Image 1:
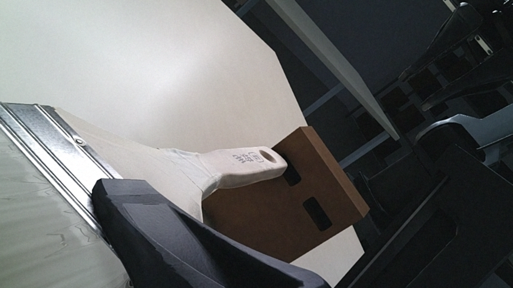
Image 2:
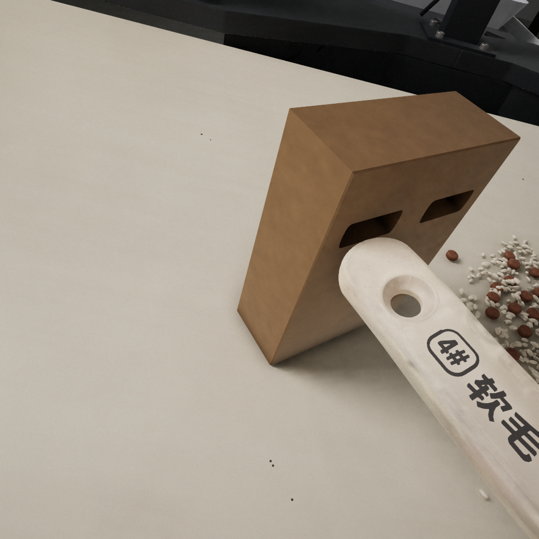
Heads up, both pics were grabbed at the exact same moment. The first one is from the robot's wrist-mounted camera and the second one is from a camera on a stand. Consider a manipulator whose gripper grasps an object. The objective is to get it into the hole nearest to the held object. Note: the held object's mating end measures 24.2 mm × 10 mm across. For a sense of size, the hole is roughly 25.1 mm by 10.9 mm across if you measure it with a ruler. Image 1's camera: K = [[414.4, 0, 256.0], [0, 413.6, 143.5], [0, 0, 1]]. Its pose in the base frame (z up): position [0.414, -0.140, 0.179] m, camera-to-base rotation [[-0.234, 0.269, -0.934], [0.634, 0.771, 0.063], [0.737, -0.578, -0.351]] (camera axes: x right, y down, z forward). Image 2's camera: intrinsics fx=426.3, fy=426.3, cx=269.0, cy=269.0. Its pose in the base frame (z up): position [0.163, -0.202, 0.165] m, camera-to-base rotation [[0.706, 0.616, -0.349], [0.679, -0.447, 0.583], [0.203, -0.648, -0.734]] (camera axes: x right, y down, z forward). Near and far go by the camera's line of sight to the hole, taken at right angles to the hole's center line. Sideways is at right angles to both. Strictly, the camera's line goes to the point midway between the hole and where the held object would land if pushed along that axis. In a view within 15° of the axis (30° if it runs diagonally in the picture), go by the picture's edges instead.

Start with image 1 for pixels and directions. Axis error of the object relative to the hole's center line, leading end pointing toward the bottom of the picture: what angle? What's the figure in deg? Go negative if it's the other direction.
1
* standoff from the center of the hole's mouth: 5.2 mm
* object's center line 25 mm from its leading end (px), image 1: [263, 162]
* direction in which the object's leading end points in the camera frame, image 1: [0.40, -0.03, 0.92]
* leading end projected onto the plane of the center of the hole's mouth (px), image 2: [347, 238]
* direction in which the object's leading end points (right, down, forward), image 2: [-0.49, -0.71, 0.51]
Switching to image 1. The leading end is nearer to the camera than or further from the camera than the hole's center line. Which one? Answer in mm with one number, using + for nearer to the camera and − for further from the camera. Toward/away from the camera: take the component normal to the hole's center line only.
-4.2
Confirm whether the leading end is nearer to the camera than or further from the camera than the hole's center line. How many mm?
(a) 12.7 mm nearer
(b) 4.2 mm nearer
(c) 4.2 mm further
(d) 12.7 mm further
c
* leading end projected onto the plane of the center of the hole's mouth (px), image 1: [278, 159]
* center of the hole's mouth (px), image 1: [287, 169]
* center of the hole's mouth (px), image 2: [371, 228]
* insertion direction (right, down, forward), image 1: [0.40, -0.05, 0.92]
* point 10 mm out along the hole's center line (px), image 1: [282, 171]
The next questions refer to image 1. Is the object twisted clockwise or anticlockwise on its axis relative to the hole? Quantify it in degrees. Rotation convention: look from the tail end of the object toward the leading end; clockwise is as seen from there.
17 deg anticlockwise
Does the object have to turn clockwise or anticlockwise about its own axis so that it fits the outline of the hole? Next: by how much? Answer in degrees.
17 deg clockwise
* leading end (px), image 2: [357, 249]
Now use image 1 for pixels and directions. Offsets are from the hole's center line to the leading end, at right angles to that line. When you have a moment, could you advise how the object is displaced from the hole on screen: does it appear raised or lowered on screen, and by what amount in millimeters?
Raised, 9.0 mm
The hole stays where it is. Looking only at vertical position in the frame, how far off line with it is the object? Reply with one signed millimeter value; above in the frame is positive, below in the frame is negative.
+9.0 mm
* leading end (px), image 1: [276, 160]
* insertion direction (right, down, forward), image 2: [-0.50, -0.71, 0.49]
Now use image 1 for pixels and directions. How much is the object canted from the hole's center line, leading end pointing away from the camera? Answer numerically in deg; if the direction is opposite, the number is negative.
0
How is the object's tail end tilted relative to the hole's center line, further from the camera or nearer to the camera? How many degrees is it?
0 deg
